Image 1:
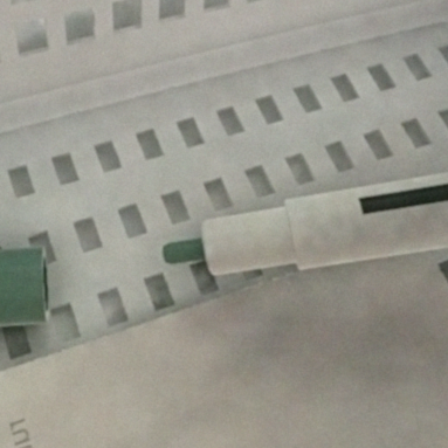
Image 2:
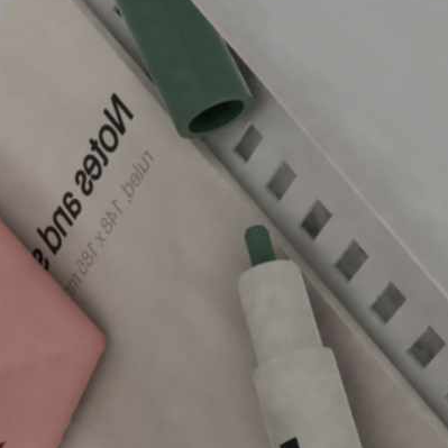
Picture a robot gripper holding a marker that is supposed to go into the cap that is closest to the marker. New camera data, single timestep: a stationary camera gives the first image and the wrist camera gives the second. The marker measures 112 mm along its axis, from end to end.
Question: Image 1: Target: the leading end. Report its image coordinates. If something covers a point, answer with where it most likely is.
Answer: (162, 255)
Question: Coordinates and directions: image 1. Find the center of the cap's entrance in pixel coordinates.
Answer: (45, 283)
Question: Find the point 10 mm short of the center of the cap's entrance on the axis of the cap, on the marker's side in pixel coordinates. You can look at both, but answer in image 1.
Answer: (99, 280)
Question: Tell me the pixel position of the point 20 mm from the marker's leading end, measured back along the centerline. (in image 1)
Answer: (273, 237)
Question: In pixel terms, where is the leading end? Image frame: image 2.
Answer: (254, 227)
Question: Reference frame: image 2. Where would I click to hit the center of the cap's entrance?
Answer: (216, 116)
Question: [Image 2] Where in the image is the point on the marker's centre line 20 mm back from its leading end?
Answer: (287, 344)
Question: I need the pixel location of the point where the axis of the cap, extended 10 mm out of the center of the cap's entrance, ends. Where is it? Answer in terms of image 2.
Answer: (241, 167)
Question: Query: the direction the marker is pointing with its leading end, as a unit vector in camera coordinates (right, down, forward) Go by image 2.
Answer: [-0.30, -0.86, 0.42]
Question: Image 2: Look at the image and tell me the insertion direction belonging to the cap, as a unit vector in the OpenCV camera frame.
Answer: [-0.45, -0.86, 0.22]
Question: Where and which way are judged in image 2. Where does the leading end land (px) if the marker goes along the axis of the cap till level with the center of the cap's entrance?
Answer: (197, 111)
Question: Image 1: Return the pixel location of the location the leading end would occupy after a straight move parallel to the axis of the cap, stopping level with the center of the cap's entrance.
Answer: (42, 263)
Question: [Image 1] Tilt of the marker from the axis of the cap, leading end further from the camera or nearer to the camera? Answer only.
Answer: further
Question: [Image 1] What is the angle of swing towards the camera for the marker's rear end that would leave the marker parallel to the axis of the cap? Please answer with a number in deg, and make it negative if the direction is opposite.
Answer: -13.6
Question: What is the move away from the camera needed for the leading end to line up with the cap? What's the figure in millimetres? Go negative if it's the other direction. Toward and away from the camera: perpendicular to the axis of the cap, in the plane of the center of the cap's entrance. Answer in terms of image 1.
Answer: +5
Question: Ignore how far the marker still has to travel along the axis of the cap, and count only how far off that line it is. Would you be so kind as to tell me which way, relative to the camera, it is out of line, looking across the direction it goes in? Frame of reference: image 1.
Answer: Toward the camera
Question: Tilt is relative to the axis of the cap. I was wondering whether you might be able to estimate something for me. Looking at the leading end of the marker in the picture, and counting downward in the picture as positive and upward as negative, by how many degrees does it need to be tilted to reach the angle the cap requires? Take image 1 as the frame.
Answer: -4.7°
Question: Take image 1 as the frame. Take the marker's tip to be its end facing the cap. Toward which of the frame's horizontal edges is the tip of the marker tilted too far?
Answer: Toward the bottom edge
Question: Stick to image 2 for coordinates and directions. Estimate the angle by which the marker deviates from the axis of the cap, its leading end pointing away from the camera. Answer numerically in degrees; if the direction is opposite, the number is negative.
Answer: +11.1
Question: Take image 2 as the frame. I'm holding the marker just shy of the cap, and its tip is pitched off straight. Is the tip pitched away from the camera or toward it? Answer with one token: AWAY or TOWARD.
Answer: AWAY
